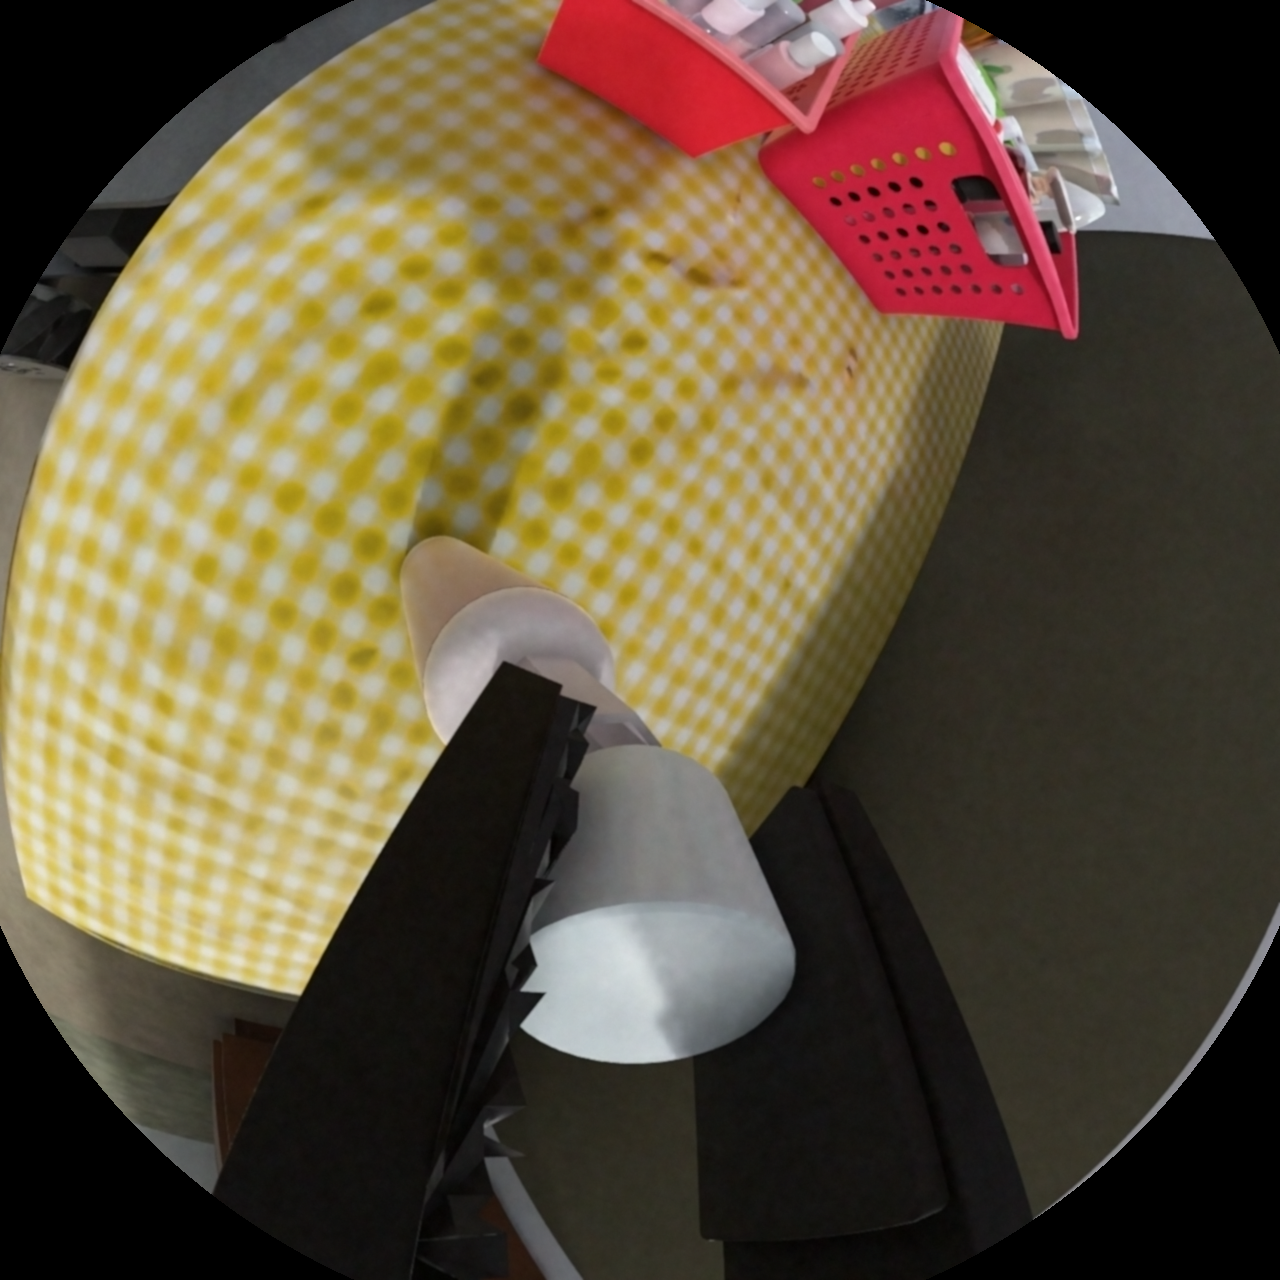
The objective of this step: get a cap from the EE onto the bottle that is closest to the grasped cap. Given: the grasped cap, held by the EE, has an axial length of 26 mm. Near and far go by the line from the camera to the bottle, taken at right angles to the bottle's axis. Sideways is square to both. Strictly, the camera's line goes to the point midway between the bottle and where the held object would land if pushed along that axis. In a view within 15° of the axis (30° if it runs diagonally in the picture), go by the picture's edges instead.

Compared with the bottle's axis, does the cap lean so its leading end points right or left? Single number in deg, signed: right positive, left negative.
20
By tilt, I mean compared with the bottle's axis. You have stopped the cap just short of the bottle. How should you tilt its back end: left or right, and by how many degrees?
Right, 20°
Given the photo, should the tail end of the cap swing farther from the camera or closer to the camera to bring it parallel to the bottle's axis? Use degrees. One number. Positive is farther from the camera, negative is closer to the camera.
21
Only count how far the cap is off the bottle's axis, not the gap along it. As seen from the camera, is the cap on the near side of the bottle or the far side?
far
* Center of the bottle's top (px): (597, 778)
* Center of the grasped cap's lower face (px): (633, 833)
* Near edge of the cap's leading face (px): (581, 754)
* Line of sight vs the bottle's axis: 43°
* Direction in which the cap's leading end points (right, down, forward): [-0.06, -0.22, 0.97]
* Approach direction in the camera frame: [-0.51, -0.30, 0.80]
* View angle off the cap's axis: 36°
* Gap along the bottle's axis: 8.4 mm
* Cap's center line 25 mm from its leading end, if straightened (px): (765, 974)
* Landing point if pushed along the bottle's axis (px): (602, 798)
